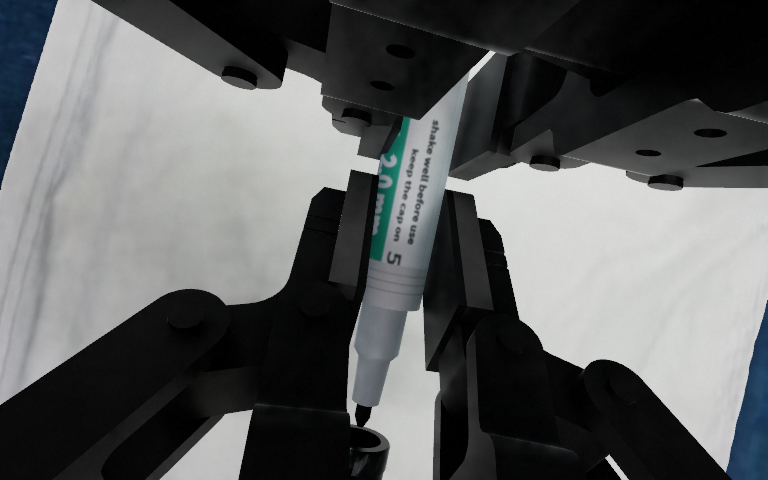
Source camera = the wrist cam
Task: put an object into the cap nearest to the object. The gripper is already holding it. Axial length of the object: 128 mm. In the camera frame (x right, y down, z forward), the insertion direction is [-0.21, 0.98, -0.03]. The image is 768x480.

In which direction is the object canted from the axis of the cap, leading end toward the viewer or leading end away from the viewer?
Away
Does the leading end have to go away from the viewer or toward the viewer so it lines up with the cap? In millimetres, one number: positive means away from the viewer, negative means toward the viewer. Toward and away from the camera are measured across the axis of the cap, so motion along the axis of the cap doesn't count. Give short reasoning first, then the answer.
Leading end at [360, 426], cap at [357, 437]
Gap along the axis ≈ 2.1 mm
Pushed straight in, it lands at [358, 434]
Its miss has a component of 2.5 px away from the viewer
Scale that way ≈ 1.58 px/mm
Offset = 2.5 / 1.58 = 1.6 mm
Answer: -1.6
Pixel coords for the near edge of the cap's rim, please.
[355, 446]
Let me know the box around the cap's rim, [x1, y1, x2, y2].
[334, 427, 380, 448]
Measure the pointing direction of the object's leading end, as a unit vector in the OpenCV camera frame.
[-0.20, 0.98, 0.07]
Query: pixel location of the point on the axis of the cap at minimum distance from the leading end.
[359, 428]
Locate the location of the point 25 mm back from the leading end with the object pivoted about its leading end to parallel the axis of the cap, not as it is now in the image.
[381, 326]
